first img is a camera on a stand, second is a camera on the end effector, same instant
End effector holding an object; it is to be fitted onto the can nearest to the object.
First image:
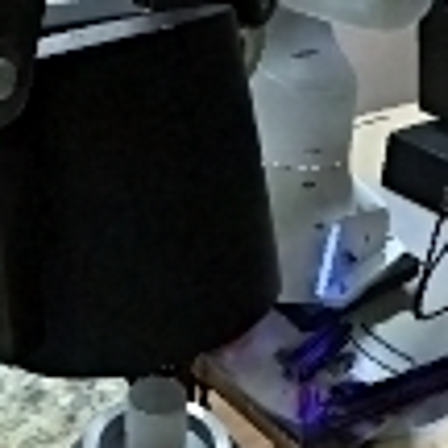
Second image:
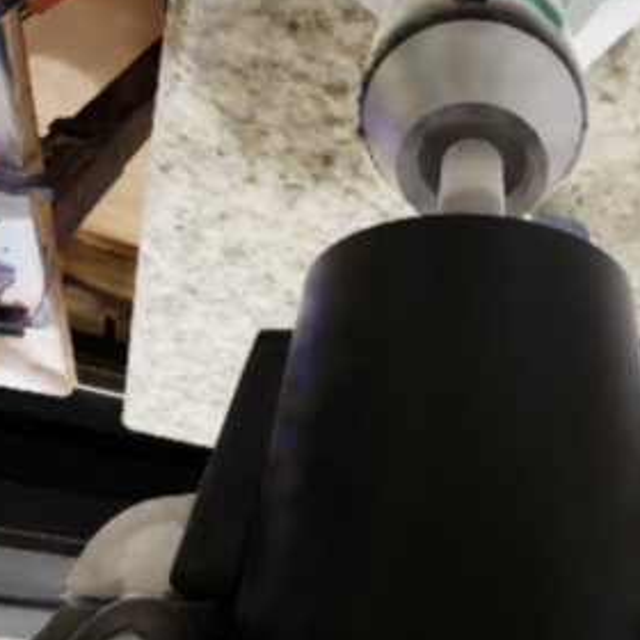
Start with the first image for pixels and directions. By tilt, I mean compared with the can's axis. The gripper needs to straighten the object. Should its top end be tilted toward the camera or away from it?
toward

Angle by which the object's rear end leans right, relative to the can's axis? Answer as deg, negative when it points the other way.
-12

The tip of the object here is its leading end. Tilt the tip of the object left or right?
Left

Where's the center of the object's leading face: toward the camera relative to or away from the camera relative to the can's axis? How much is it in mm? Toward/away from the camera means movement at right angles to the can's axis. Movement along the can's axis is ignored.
away, 2.8 mm
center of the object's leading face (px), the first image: (138, 302)
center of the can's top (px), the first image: (157, 393)
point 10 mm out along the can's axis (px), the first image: (157, 352)
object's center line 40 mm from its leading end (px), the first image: (84, 81)
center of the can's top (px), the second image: (471, 216)
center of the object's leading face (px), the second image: (468, 310)
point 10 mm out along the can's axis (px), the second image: (471, 252)
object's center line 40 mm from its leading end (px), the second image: (459, 595)
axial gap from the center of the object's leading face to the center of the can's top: 19.1 mm
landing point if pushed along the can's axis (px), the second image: (470, 235)
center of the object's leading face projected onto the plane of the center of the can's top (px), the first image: (138, 383)

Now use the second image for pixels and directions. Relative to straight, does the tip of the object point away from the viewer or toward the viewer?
toward
